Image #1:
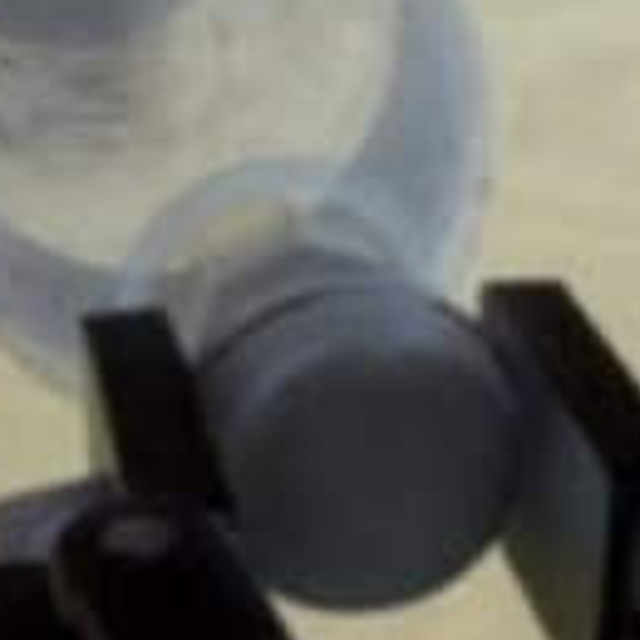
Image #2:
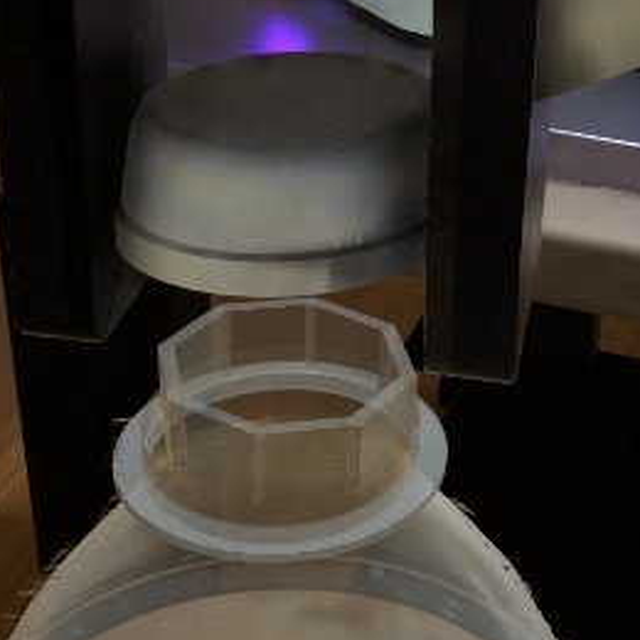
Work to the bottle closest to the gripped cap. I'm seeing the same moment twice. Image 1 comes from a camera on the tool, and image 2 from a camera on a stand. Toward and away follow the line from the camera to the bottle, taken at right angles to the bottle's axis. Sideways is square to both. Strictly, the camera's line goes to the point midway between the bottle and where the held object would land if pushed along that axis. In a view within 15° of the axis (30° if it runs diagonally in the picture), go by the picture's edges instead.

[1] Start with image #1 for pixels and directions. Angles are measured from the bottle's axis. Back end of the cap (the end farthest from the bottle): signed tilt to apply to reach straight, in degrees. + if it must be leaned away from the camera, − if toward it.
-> 4°

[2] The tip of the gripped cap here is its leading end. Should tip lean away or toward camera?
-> toward

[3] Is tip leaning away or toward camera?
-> away
